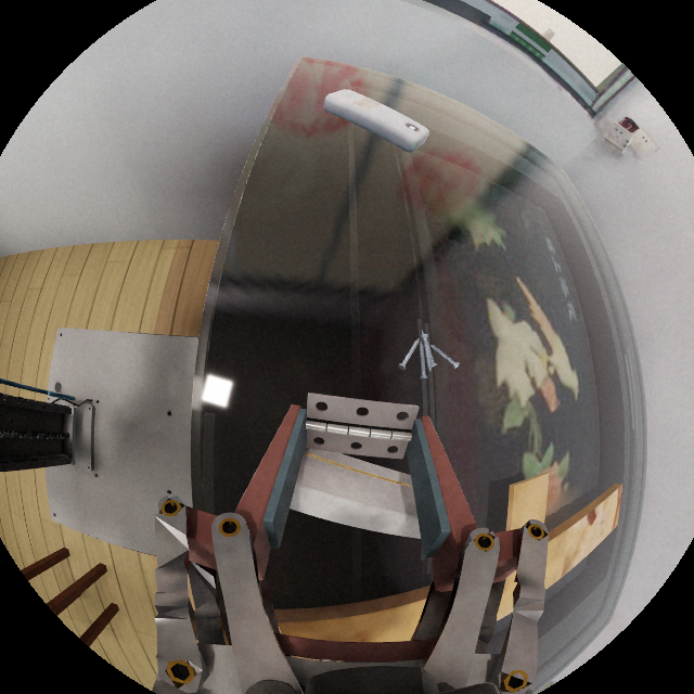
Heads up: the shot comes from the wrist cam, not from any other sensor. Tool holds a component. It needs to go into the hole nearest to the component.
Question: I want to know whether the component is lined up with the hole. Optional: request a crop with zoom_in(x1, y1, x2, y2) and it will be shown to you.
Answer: zoom_in(250, 340, 480, 570)
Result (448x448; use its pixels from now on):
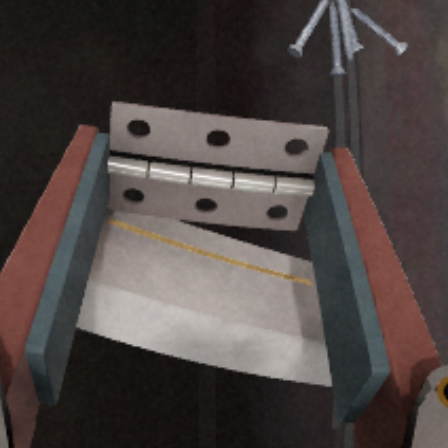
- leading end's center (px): [203, 221]
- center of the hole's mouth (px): [216, 256]
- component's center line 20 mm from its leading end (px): [214, 162]
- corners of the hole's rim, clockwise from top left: [127, 224], [295, 276], [296, 281], [127, 229]
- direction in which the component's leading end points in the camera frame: [-0.11, 0.91, 0.39]
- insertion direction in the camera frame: [-0.41, 0.89, 0.21]
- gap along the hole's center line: 8.7 mm
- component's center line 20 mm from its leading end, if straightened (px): [238, 159]
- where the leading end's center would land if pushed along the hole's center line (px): [188, 245]
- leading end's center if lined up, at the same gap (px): [230, 232]
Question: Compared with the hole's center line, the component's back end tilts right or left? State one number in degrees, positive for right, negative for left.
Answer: -13
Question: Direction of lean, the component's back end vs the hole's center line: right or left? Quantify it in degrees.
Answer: 13° left
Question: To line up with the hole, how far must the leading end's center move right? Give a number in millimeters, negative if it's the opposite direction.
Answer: 7.7
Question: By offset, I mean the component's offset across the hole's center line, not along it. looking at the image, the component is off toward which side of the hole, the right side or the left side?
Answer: the left side
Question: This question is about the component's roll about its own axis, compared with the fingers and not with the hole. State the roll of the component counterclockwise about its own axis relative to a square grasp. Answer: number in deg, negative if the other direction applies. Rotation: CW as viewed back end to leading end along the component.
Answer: -1
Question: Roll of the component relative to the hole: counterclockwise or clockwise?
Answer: clockwise
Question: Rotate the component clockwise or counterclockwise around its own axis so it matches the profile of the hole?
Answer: counterclockwise
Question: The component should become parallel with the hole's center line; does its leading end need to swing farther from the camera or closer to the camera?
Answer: closer
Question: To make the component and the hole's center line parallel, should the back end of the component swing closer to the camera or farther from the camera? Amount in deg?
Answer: 16° farther
